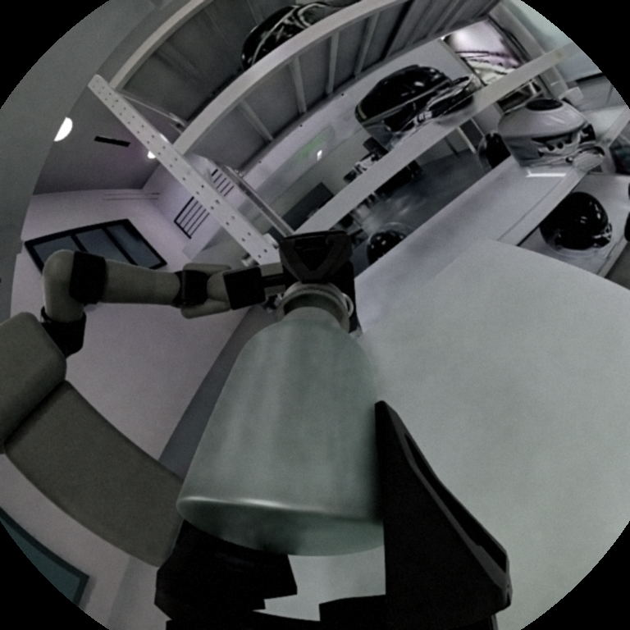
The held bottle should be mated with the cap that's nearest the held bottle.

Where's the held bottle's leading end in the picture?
[309, 335]
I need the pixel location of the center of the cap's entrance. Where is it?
[311, 325]
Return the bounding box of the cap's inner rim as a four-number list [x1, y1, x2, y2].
[277, 293, 346, 354]
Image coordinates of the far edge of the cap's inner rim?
[307, 354]
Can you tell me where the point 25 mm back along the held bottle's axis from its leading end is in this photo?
[306, 358]
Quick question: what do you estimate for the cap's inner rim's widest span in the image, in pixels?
69
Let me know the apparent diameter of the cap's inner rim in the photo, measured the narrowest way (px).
61
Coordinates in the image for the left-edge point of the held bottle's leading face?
[278, 331]
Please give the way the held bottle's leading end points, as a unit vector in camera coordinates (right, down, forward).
[0.05, -0.47, 0.88]
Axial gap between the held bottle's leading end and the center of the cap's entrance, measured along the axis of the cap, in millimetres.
7.3 mm
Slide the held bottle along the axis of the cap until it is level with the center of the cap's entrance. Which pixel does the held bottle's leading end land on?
[310, 330]
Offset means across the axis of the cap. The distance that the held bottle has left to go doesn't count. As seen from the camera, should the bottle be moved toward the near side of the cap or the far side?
near
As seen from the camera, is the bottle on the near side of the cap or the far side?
far
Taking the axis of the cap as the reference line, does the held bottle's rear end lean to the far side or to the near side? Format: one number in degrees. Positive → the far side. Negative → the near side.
3.6
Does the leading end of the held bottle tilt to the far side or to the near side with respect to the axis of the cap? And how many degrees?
3.6° to the near side
